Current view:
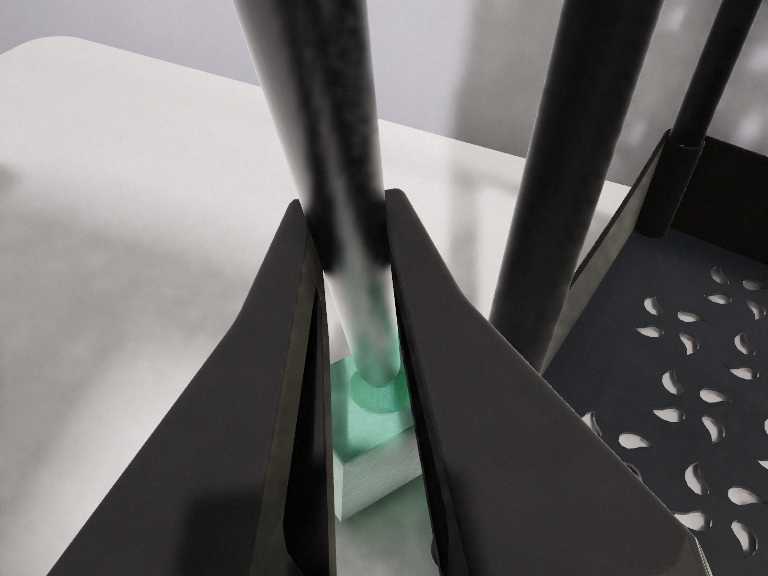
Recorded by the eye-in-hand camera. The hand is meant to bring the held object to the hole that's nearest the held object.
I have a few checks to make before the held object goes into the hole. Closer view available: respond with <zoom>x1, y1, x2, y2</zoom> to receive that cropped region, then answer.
<zoom>240, 210, 490, 460</zoom>
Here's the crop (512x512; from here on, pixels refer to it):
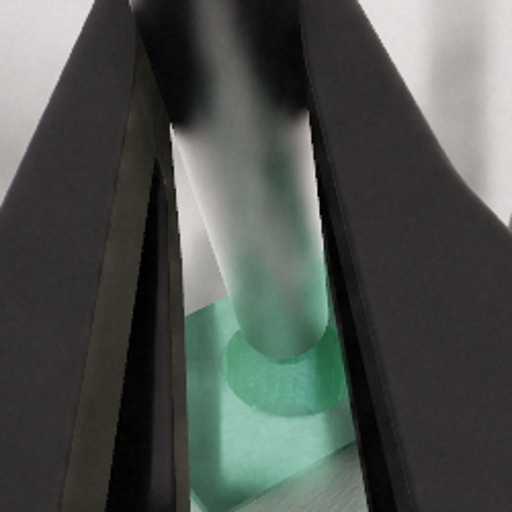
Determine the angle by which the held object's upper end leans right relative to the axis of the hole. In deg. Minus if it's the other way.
-4
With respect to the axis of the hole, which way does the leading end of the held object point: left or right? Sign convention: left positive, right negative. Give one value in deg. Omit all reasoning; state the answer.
-4
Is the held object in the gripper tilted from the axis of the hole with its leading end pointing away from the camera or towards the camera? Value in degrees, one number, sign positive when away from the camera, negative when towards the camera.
27
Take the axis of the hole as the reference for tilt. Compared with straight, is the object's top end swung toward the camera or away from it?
The top end is swung toward the camera.
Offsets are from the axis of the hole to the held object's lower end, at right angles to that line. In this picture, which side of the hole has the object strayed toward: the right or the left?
It has strayed toward the left.
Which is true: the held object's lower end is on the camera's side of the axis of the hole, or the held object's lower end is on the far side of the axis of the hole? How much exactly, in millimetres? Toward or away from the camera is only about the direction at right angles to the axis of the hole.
5.6 mm to the far side
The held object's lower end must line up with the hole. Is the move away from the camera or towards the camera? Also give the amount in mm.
5.6 mm towards
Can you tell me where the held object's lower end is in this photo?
x=283, y=315
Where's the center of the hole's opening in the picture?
x=288, y=364
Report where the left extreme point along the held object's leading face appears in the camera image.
x=238, y=312
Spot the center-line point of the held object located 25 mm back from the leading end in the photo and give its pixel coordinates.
x=272, y=265
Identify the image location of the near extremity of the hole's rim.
x=284, y=417
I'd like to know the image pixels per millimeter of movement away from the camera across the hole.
5.7
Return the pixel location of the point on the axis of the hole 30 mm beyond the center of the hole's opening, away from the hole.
x=303, y=211
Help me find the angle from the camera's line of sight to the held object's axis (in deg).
14
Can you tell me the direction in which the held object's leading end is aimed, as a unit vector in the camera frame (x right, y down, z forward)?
[0.04, 0.35, 0.94]
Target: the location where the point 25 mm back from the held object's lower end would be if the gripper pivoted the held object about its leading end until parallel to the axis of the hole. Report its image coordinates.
x=294, y=187
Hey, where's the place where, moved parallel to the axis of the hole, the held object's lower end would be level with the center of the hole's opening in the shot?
x=281, y=332
